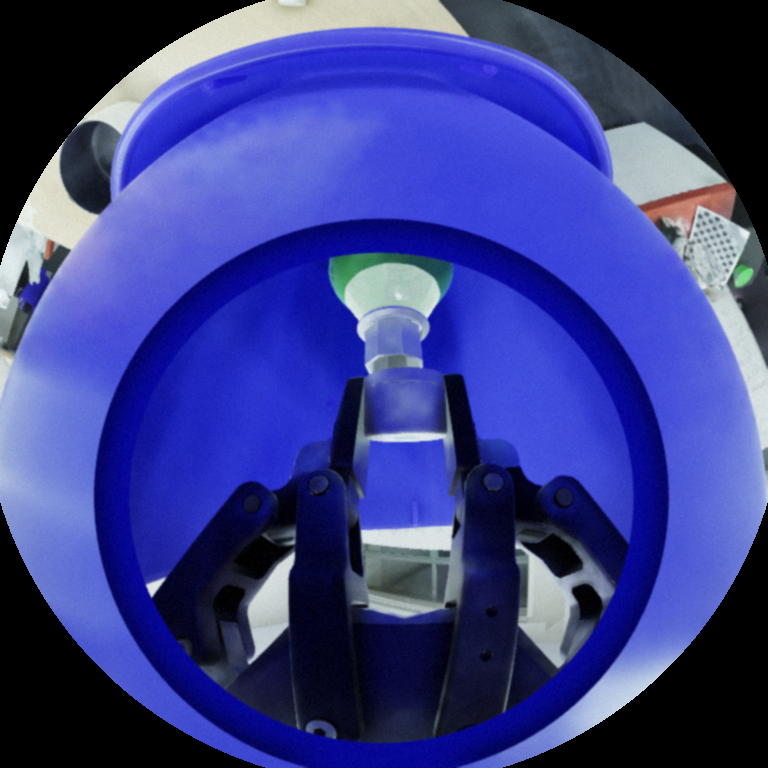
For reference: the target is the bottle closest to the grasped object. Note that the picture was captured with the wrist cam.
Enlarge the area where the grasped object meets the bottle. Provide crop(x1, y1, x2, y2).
crop(310, 300, 490, 480)
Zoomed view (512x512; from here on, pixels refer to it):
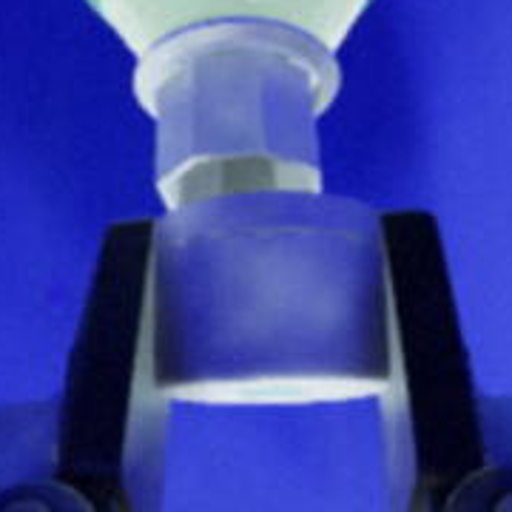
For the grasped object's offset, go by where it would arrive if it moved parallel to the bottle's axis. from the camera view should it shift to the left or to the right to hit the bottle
to the left
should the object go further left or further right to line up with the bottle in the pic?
further left
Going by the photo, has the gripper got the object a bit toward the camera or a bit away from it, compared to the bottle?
A bit toward the camera, 10.9 mm.
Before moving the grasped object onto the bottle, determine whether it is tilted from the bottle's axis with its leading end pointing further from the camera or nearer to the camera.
Nearer
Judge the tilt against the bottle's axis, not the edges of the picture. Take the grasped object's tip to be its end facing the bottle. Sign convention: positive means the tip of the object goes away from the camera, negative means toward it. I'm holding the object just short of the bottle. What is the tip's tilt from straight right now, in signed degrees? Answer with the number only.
-6
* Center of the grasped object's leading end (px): (270, 229)
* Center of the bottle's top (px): (241, 192)
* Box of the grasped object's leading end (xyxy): [152, 186, 386, 261]
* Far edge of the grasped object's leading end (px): (269, 261)
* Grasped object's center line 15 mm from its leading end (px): (273, 346)
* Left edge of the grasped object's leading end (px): (152, 232)
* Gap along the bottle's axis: 10.9 mm
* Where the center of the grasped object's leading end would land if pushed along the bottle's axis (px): (266, 153)
